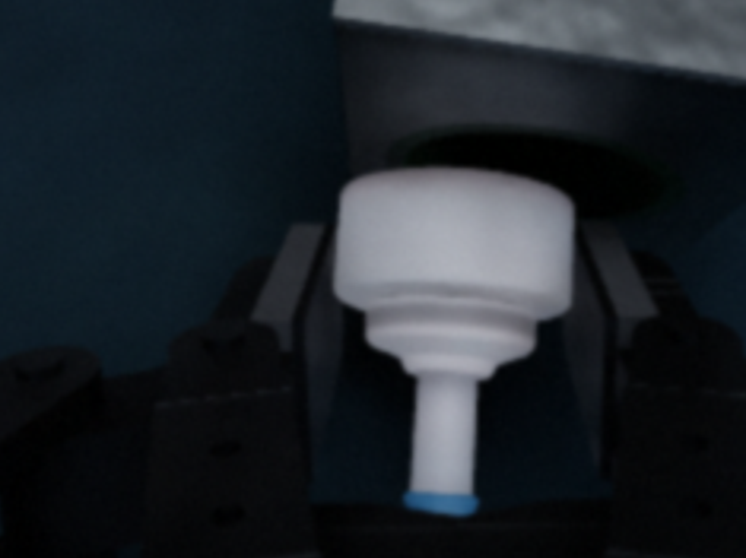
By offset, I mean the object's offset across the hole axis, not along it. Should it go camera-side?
Yes.
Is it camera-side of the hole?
No.
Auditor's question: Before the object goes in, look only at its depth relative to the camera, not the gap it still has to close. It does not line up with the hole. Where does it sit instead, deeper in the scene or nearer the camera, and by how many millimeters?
Deeper in the scene, 9.1 mm
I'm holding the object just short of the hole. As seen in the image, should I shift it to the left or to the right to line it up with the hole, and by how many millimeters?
To the right, 10.6 mm
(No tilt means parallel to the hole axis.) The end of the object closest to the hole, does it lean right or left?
It leans left.
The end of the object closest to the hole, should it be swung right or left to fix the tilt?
It should be swung right.
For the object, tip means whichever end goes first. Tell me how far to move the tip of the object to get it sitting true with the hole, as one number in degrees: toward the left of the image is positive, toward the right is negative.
-5°
